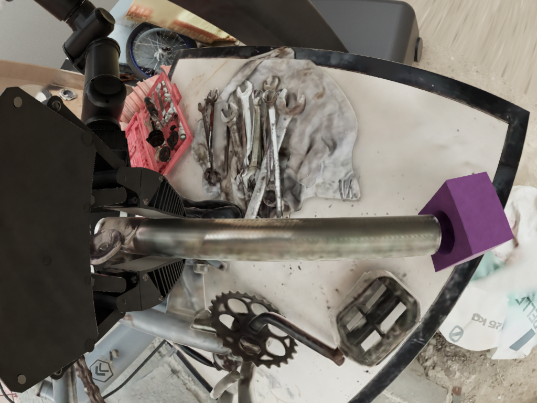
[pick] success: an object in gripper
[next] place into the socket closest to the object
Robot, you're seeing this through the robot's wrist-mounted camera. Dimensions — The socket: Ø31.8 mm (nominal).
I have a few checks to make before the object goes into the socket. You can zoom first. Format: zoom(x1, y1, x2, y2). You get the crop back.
zoom(287, 150, 537, 400)
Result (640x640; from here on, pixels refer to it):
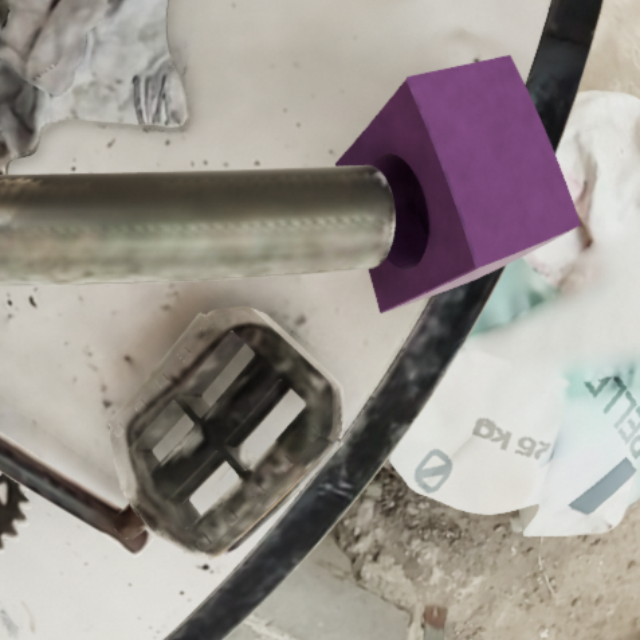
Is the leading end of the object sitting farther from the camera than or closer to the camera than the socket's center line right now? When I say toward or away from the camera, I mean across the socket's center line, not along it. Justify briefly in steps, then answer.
Leading end at (370, 216), socket at (396, 211)
Gap along the axis ≈ 7.8 mm
Pushed straight in, it lands at (392, 210)
Its miss has a component of 2.9 px farther from the camera
Scale that way ≈ 1.83 px/mm
Offset = 2.9 / 1.83 = 1.6 mm
Answer: farther
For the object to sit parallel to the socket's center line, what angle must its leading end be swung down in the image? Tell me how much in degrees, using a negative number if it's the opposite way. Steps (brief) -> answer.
Leading end at (370, 216)
50 mm back along its center line: (199, 226)
If it were straight, that would be at (201, 258)
The difference has a component of 32.3 px up in the image
At about 3.98 px/mm, that's 32.3 / 3.98 = 8.1 mm
Its tail end leans asin(8.1 / 50) = 9° that way, so its leading end points down in the image
Answer: -9
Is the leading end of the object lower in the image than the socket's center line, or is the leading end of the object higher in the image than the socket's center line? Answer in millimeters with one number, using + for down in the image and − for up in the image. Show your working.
Leading end at (370, 216), socket at (396, 211)
Gap along the axis ≈ 7.8 mm
Pushed straight in, it lands at (392, 210)
Its miss has a component of 2.5 px up in the image
Scale that way ≈ 3.68 px/mm
Offset = 2.5 / 3.68 = 0.7 mm
Answer: -0.7
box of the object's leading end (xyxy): [346, 165, 396, 268]
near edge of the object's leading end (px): (395, 209)
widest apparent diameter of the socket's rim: 118 px
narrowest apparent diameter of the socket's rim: 58 px
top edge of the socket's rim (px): (382, 154)
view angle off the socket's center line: 58°
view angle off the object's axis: 59°
